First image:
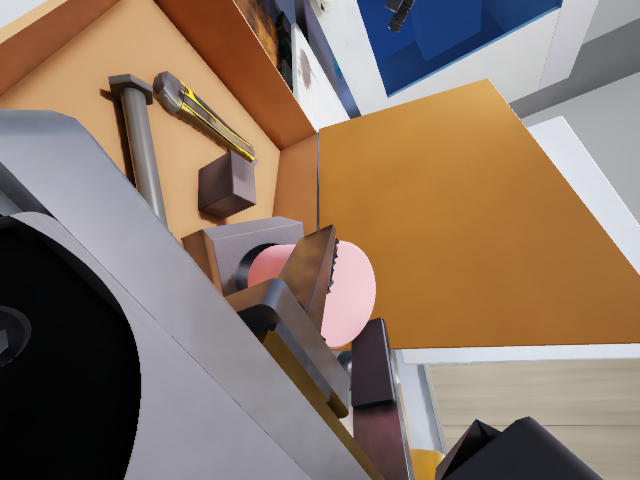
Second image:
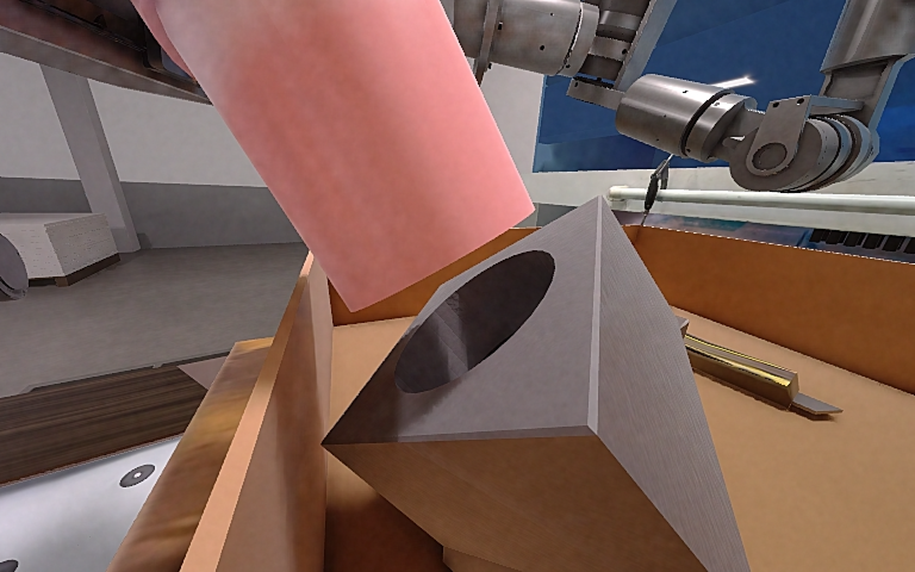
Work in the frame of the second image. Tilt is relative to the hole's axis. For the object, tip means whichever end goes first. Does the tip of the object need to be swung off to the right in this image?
Yes.
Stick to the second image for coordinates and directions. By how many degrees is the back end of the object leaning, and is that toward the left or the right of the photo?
11°, toward the right.
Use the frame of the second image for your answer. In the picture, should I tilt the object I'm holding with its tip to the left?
No
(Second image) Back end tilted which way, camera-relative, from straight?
Away from the camera.
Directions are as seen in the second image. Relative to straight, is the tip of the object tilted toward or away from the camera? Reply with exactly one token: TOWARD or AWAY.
TOWARD
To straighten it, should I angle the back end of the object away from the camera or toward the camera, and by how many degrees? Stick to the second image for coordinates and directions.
Toward the camera, 4 degrees
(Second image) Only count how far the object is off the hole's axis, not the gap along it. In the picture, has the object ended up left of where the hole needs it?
No
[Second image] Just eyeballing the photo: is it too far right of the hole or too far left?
It's too far right.
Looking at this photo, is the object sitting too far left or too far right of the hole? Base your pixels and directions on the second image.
It's sitting too far right.
